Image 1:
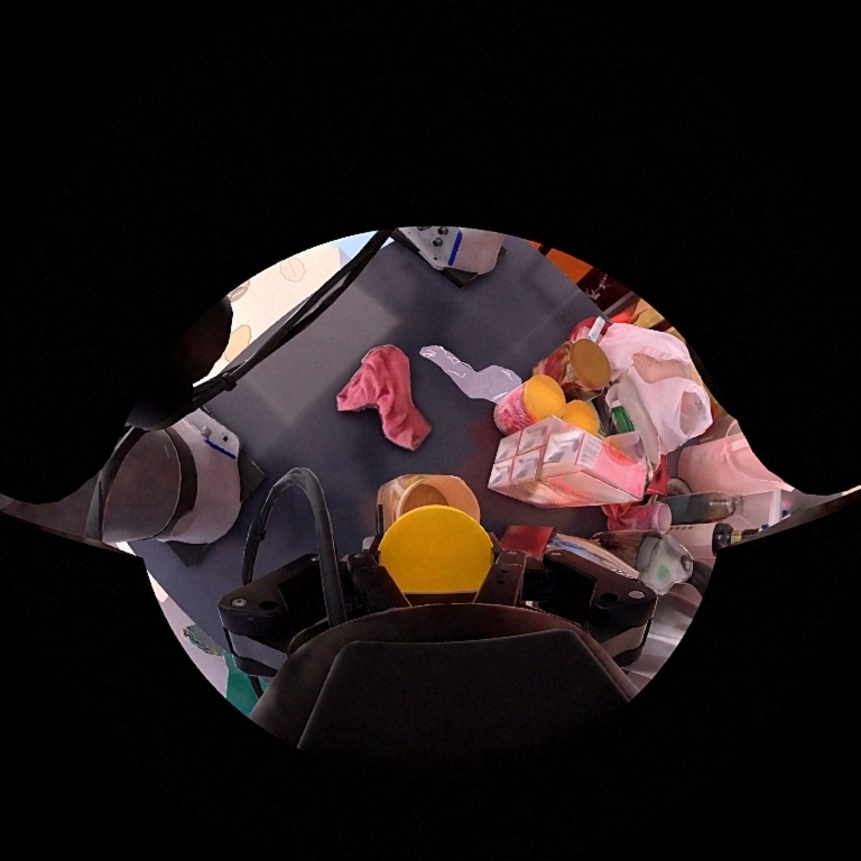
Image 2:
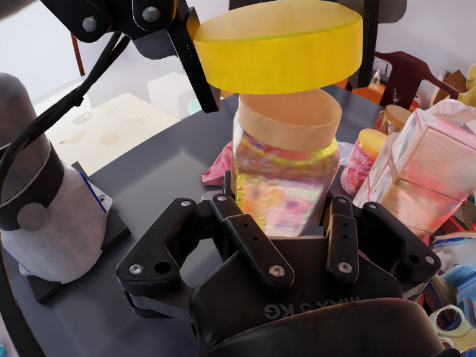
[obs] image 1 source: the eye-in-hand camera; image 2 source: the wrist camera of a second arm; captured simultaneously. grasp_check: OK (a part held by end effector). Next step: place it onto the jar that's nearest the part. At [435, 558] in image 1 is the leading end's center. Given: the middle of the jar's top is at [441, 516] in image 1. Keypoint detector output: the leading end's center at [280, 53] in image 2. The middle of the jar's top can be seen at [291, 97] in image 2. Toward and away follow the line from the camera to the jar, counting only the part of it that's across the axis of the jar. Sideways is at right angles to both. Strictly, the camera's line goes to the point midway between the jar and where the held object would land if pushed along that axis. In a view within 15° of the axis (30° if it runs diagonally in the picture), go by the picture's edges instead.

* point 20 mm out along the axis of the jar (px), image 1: [452, 517]
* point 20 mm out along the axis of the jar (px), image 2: [298, 61]
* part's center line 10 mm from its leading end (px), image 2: [276, 28]
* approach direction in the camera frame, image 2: [-0.04, 0.69, 0.72]
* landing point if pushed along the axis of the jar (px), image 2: [271, 118]
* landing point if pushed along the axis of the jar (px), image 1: [422, 551]
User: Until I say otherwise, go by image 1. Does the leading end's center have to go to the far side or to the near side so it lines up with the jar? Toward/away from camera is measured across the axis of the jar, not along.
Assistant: far side
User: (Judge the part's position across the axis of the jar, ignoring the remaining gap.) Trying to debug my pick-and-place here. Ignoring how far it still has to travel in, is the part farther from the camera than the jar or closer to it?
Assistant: Closer
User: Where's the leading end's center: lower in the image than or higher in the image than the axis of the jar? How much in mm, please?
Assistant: lower, 24.7 mm
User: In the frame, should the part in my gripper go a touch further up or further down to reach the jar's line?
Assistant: up
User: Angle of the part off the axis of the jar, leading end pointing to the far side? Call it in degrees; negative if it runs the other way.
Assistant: 13
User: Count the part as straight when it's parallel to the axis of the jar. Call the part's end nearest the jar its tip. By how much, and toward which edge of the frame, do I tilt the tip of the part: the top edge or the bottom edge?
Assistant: 9° toward the bottom edge
